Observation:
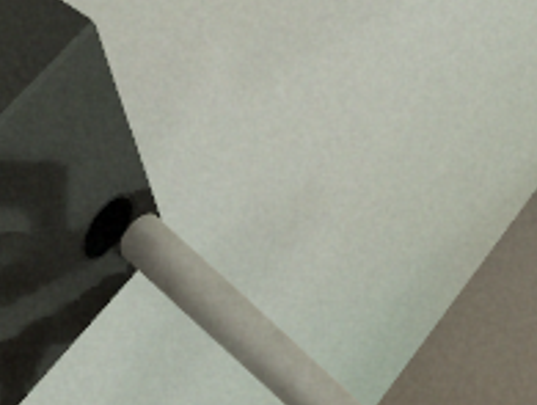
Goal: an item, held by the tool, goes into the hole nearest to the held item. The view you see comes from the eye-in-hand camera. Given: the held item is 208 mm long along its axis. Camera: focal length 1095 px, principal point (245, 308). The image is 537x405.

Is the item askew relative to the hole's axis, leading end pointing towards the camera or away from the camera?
Away
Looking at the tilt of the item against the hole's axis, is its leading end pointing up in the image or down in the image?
Up
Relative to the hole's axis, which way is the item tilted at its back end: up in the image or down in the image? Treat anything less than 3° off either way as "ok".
Down
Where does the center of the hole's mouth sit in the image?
(107, 227)
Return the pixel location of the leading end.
(139, 235)
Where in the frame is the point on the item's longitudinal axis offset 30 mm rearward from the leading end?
(281, 366)
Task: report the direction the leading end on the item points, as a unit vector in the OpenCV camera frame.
[-0.67, -0.61, 0.42]
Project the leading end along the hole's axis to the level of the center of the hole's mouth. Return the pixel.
(114, 217)
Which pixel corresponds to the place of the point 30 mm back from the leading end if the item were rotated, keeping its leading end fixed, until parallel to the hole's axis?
(303, 352)
